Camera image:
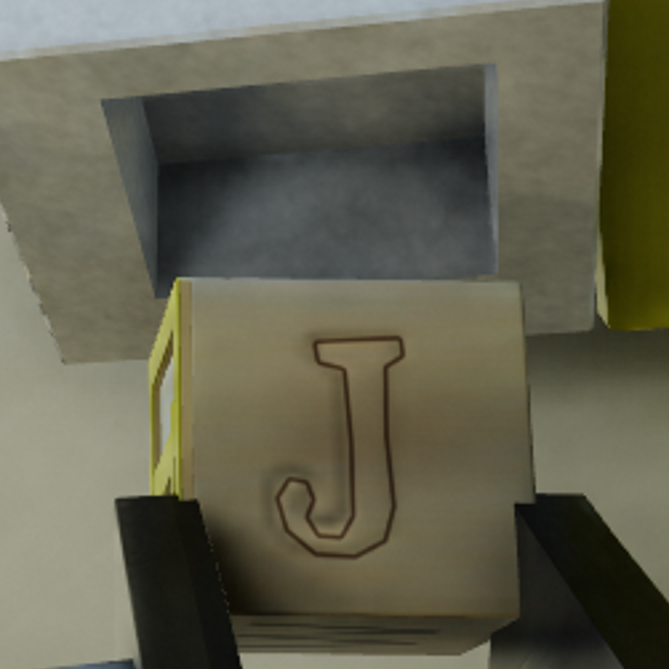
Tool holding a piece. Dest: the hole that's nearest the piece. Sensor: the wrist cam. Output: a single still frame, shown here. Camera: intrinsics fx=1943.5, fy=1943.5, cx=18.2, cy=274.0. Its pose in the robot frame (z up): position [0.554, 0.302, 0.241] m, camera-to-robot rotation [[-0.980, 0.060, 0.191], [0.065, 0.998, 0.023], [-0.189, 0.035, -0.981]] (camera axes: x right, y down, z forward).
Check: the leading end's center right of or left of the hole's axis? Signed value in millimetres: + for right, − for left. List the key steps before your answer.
Leading end at (321, 323), hole at (309, 192)
Gap along the axis ≈ 12.9 mm
Pushed straight in, it lands at (317, 209)
Its miss has a component of 7.2 px right
Scale that way ≈ 10.45 px/mm
Offset = 7.2 / 10.45 = 0.7 mm
Answer: 0.7

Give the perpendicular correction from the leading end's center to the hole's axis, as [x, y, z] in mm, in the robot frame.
[0.5, -1.7, 2.6]

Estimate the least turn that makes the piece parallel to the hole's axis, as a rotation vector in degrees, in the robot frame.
[15, 0, 1]

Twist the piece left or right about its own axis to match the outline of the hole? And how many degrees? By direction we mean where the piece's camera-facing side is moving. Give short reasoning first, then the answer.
Across its leading end, its midline runs from (159, 321) to (483, 325)
Matched to the hole, that would run from (161, 332) to (488, 315)
So it's rolled about 13° right
Answer: Left, 13°

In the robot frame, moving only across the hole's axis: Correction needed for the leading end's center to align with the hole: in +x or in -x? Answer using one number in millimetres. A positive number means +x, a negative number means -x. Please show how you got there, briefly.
Move right ≈ -0.7 mm, along [-1.00, 0.03, -0.04]
Move away from the camera ≈ -3.1 mm, along [0.05, 0.56, -0.83]
x: -0.7 × -1.0 + -3.1 × 0.05 = 0.5 mm
Answer: 0.5

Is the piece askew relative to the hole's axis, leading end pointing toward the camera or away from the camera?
Toward

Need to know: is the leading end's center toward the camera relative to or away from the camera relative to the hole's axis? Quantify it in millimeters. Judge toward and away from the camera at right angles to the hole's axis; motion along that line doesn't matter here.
Away, 3.1 mm

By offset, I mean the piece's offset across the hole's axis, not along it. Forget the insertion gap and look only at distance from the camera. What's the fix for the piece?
Move it toward the camera.
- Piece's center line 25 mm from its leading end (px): (331, 590)
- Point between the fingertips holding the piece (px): (341, 602)
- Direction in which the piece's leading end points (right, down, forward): [0.01, -0.95, 0.30]
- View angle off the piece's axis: 74°
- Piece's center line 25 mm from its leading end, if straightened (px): (330, 570)
